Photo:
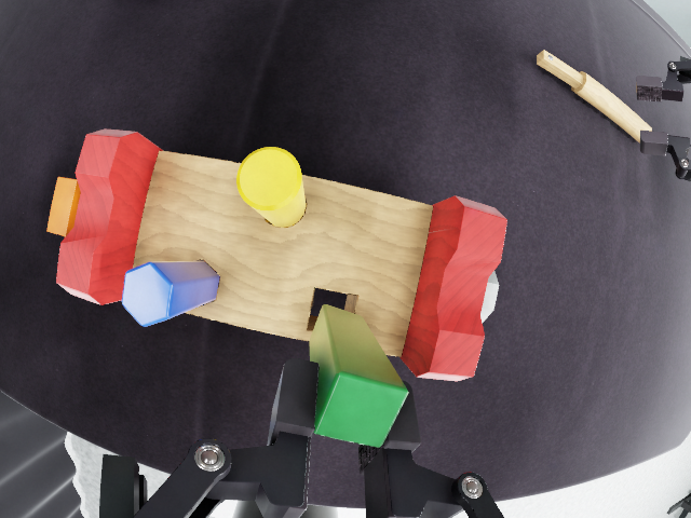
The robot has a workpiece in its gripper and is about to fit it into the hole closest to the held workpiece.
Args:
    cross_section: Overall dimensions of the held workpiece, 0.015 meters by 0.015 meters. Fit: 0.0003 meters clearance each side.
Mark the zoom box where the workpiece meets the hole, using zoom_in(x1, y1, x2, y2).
zoom_in(250, 260, 400, 410)
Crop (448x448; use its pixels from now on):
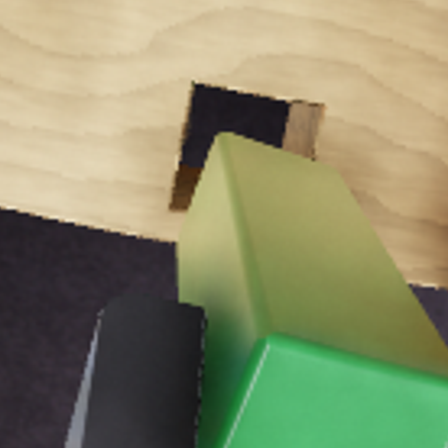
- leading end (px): (257, 207)
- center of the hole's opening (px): (246, 158)
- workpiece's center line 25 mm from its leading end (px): (282, 290)
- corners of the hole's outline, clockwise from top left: (194, 81), (323, 107), (296, 231), (168, 208)
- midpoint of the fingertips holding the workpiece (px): (269, 402)
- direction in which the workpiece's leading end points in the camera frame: [-0.11, -0.10, 0.99]
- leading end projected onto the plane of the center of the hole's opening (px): (254, 197)

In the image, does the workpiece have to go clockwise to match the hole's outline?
No.

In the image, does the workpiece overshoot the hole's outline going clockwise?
Yes.

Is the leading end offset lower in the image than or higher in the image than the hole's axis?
lower

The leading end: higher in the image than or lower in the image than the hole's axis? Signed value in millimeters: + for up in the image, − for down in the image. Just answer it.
-4.8

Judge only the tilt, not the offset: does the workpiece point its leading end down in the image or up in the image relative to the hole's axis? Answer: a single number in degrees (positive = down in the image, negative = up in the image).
-4.8

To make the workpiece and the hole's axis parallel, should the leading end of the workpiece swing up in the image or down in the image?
down

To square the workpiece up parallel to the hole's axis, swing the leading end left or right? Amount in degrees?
0.9° right
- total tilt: 4.9°
